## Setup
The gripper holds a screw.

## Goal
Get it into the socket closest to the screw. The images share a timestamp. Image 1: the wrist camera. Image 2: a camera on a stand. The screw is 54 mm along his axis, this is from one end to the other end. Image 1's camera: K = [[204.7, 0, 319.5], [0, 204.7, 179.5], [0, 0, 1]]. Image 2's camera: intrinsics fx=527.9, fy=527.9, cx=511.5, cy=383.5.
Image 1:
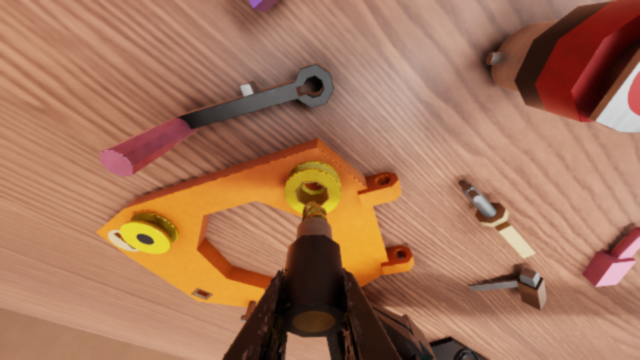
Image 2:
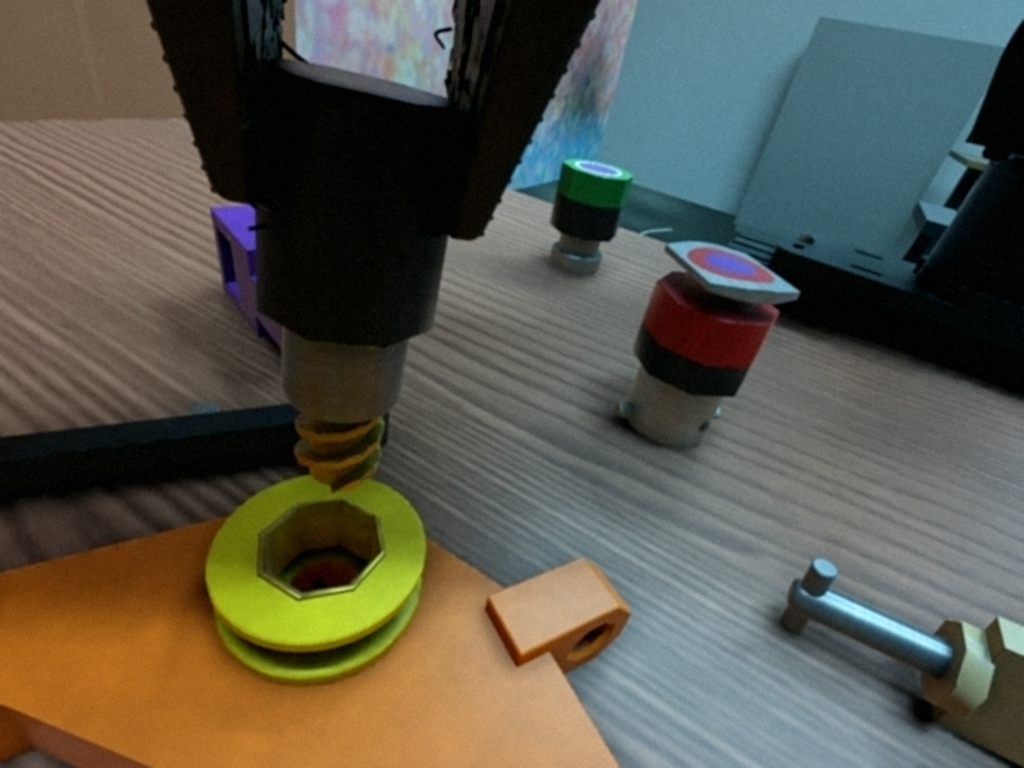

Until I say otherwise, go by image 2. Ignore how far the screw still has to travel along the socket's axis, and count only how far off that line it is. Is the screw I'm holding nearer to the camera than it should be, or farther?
It's farther than it should be.
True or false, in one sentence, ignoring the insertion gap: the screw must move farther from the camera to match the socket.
False, it must not move farther from the camera.
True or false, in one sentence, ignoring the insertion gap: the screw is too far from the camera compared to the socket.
True, it is too far from the camera.
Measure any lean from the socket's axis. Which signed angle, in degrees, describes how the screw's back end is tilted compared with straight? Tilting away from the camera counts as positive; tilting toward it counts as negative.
+2°
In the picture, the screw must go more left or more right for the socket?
More left
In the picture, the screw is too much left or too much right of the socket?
Too much right
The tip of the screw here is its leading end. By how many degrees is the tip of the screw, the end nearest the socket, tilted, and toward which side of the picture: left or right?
3° to the left
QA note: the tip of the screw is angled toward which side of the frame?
Left
